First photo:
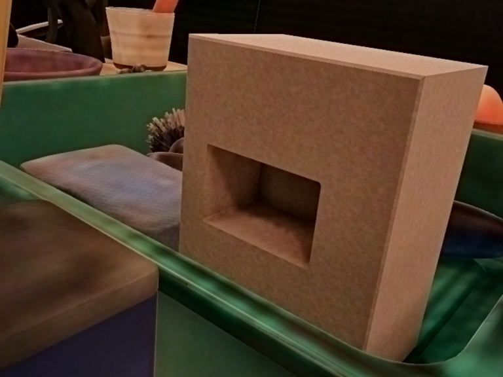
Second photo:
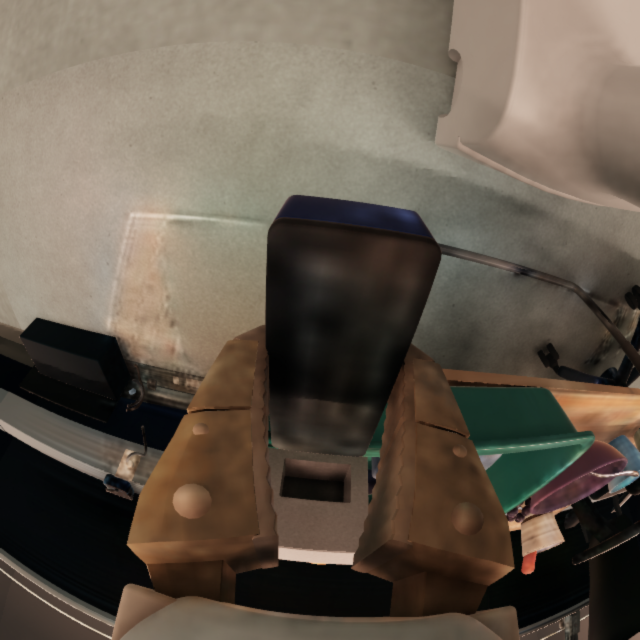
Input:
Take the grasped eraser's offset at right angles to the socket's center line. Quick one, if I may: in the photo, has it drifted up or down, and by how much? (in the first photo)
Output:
Down, 4.1 mm
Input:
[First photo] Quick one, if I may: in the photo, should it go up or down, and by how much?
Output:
Up, 4.1 mm
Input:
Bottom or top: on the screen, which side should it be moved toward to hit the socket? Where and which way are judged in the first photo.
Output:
top
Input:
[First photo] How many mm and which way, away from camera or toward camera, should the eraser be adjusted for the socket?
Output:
2.2 mm away from the camera.
